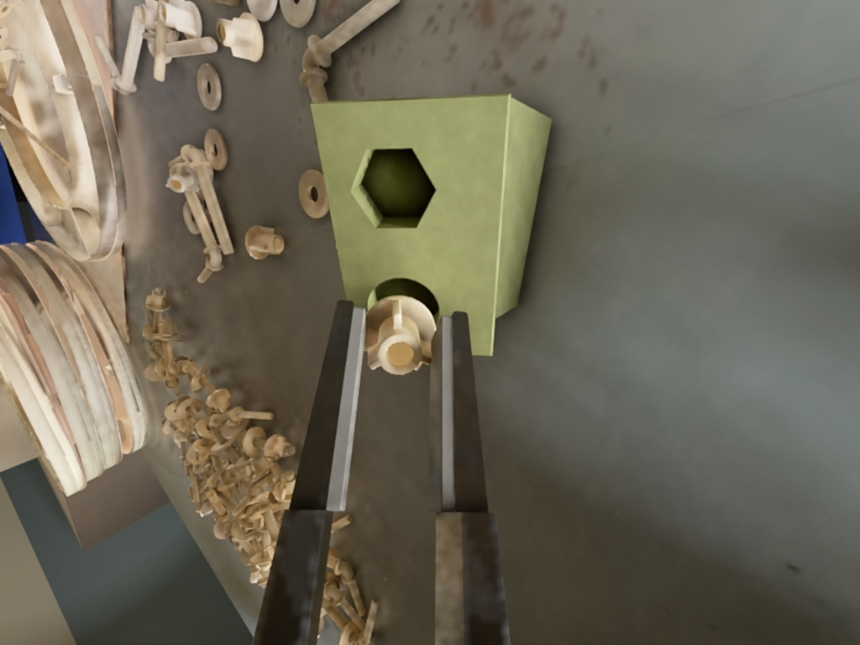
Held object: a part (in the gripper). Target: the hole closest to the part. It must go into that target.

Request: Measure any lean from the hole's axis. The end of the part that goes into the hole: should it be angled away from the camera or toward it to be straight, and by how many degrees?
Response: Toward the camera, 15.4°
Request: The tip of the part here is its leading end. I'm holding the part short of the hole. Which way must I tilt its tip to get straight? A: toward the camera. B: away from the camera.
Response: A
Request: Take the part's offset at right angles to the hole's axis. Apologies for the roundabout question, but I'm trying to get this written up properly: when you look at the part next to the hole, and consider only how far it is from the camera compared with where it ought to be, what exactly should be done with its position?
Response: Move it closer to the camera
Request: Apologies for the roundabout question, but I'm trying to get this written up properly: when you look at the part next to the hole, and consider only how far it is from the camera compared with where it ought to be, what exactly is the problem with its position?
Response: It's too far from the camera
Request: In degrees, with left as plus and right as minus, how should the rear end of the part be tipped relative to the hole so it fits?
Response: +7.4°
